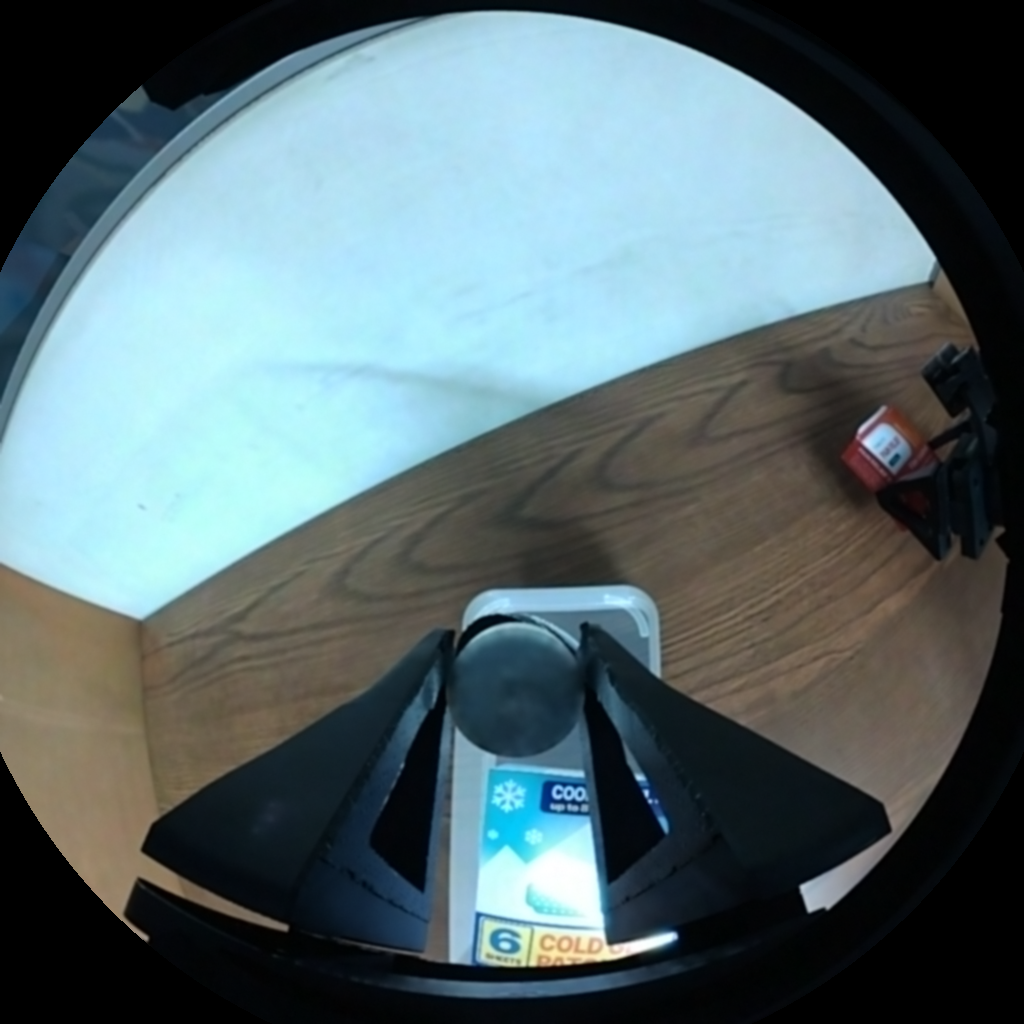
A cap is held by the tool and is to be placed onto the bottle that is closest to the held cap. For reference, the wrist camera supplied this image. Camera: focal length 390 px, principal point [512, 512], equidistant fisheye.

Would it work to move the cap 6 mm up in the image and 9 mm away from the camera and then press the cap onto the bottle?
No. Tilt the cap's rear end 10° up in the image and 16° away from the camera, pivoting on its leading end. Then make that move, and push it straight on.
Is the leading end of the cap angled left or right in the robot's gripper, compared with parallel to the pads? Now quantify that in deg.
1° right
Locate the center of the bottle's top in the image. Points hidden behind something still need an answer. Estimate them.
[494, 655]
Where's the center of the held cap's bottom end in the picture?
[515, 682]
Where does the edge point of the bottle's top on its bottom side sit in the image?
[489, 699]
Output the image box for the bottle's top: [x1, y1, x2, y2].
[453, 612, 538, 699]
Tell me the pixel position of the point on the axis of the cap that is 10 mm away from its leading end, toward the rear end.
[515, 691]
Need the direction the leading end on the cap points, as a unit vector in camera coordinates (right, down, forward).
[0.01, 0.23, 0.97]
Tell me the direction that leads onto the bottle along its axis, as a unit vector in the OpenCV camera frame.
[0.26, 0.41, 0.88]
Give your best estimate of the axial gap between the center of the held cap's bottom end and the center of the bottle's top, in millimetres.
9
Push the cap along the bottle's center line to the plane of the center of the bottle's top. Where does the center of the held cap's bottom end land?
[524, 682]
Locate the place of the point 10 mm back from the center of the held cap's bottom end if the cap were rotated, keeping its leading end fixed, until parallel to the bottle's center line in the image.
[504, 682]
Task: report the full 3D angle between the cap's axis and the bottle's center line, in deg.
18
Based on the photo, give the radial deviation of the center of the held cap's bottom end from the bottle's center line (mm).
11
